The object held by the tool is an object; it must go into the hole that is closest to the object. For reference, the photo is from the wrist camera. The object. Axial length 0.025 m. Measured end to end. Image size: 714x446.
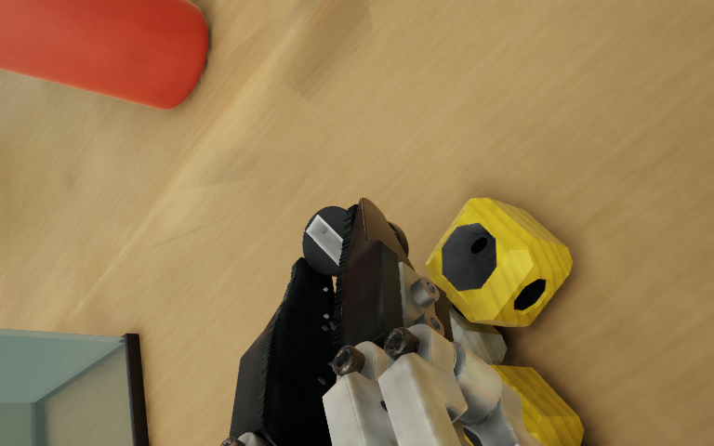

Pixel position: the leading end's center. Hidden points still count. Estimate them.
(384, 252)

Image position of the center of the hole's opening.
(467, 256)

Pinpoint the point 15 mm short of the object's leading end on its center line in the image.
(353, 245)

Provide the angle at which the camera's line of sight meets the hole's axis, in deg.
37

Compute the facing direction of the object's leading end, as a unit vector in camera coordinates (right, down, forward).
[0.57, 0.15, 0.81]

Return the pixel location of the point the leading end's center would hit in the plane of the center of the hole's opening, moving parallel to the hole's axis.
(419, 259)

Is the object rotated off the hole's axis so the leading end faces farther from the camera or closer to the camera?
farther

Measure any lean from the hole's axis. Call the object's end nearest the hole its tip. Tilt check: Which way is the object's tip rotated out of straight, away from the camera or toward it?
The tip is rotated 10° away from the camera.

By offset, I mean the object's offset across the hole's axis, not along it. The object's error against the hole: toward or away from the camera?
Away

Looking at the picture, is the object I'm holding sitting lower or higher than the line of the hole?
lower

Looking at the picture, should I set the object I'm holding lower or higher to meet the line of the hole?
higher
